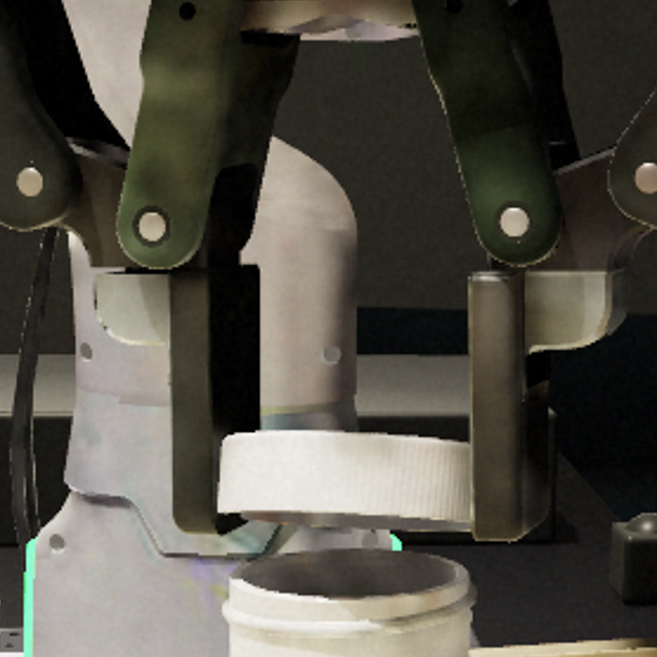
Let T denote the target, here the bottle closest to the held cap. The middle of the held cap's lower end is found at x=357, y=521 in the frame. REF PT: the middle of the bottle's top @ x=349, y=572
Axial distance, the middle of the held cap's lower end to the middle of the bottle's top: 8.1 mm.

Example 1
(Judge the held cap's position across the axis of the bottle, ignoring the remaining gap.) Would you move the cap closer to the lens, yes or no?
No

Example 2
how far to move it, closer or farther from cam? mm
farther, 2 mm

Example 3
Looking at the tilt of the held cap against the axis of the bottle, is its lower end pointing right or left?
Left

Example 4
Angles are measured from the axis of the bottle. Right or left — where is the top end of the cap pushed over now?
It is pushed over to the right.

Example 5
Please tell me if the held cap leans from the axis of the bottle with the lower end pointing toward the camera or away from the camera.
Toward

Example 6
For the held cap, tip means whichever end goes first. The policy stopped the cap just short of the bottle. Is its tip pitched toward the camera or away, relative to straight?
Its tip is pitched toward the camera.

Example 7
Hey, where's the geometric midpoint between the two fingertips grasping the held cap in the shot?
x=363, y=533

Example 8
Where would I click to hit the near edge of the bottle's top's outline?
x=349, y=600

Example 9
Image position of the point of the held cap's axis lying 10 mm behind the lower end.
x=361, y=452

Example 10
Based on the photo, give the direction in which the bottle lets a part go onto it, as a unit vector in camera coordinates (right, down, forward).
[0.00, 0.99, 0.14]

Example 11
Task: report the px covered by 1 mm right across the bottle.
6.8

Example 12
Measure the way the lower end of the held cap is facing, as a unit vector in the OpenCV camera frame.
[-0.05, 0.99, -0.11]

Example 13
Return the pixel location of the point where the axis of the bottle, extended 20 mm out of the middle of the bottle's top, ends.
x=348, y=437

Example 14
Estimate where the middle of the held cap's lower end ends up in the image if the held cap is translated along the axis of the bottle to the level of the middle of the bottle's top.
x=358, y=576

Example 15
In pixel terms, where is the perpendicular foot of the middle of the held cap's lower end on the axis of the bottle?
x=349, y=518
